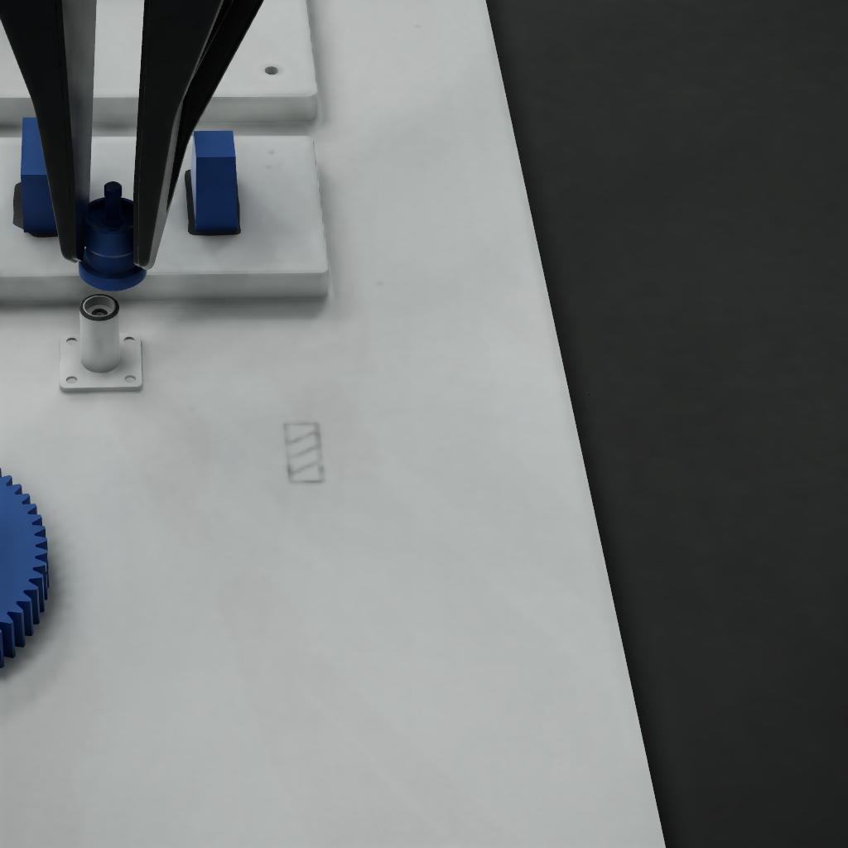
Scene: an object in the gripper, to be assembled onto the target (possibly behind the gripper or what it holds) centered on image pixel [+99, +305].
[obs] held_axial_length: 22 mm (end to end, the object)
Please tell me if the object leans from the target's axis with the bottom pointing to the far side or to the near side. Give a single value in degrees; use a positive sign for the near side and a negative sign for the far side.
+3
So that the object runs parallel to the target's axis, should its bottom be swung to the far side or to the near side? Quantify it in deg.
3 degrees to the far side
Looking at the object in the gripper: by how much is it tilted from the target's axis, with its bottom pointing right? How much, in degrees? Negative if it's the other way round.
-1
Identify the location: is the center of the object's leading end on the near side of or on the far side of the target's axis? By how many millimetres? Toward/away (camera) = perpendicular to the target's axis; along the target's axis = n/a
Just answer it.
3 mm to the far side
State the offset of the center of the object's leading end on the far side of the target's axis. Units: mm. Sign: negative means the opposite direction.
+3
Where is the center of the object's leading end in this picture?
(112, 272)
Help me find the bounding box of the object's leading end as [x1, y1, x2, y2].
[78, 252, 147, 292]
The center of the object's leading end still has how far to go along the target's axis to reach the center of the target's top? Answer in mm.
7 mm
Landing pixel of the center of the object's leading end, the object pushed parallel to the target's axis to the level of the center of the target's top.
(113, 297)
